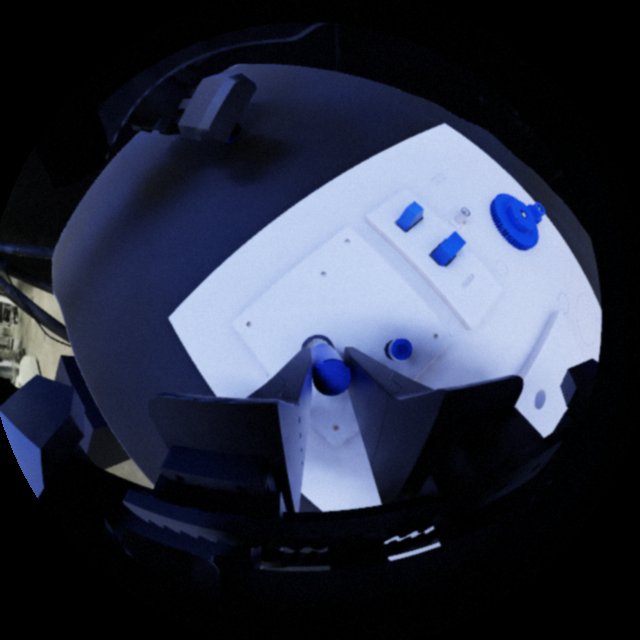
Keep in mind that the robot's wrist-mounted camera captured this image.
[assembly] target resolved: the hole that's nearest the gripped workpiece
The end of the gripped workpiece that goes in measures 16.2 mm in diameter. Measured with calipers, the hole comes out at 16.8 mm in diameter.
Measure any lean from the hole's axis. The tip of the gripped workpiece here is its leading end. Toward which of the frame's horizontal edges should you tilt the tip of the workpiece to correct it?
Toward the bottom edge
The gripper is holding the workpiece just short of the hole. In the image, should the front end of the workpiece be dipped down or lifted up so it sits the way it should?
down
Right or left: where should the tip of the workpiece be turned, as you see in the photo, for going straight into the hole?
right
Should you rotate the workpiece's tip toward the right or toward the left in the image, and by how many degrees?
Toward the right, 7°
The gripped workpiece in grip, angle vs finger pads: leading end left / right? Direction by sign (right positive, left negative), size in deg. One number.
0
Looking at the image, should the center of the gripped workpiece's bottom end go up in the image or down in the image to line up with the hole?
Up
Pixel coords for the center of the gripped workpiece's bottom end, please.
[323, 356]
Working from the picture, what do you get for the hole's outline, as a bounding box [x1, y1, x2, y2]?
[304, 338, 330, 365]
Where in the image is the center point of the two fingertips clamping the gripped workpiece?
[324, 357]
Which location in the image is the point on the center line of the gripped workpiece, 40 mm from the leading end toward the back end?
[329, 372]
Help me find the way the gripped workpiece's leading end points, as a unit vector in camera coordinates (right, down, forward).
[-0.06, -0.02, 1.00]
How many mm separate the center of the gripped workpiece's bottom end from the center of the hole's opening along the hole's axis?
Hard to tell when looking along the axis: about 0 to 14 mm. A look from the side would settle it.
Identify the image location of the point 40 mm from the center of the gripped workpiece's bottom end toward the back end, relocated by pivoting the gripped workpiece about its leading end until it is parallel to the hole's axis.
[318, 356]
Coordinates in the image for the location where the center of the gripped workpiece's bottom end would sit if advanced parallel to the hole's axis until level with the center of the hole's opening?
[323, 356]
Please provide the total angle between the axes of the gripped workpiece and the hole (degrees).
13°
